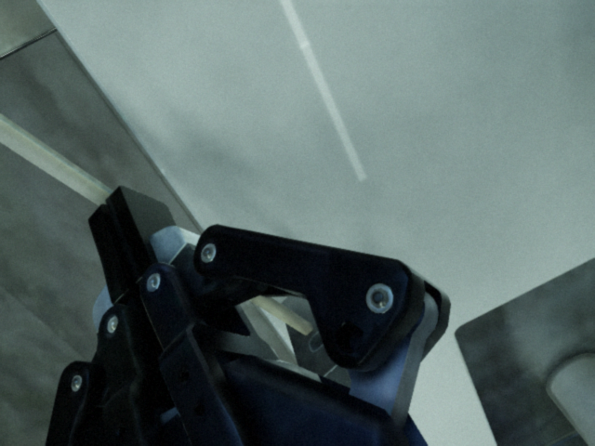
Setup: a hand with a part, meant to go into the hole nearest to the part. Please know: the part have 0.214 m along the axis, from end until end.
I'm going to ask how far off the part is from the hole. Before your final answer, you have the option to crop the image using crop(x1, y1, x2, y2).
crop(260, 260, 360, 360)
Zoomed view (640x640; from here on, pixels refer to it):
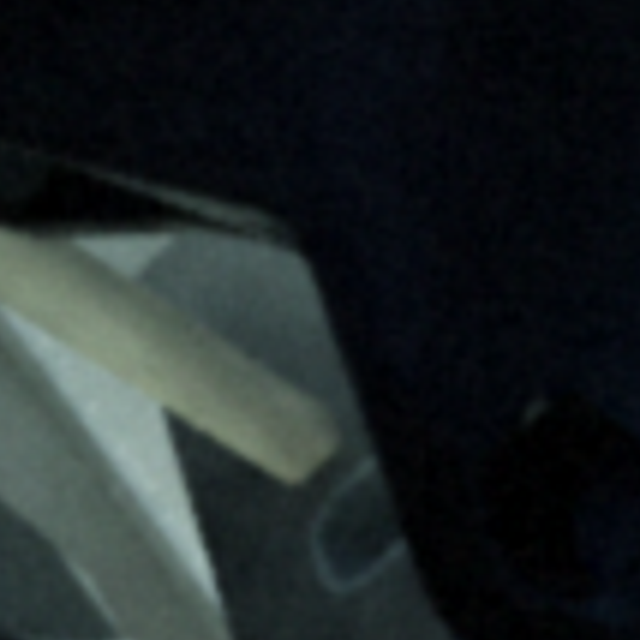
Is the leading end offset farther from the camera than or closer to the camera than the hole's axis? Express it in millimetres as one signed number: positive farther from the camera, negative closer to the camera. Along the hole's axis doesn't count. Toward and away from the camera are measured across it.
4.9
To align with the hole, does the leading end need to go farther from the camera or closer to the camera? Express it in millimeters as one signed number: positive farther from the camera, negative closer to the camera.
-4.9
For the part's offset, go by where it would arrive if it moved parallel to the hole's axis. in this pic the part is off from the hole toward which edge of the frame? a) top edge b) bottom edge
a
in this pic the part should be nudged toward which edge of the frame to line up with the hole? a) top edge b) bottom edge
b
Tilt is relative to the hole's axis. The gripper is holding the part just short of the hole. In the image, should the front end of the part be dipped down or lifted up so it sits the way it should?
up
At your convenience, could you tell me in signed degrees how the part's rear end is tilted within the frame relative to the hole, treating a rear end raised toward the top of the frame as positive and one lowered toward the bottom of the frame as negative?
+3°
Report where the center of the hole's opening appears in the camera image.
[367, 520]
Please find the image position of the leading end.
[307, 446]
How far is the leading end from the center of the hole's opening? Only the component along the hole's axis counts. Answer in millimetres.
3.7 mm
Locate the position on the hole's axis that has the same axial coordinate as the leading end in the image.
[330, 499]
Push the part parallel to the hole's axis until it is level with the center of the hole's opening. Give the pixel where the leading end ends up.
[343, 467]
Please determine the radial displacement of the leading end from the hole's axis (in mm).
5.4
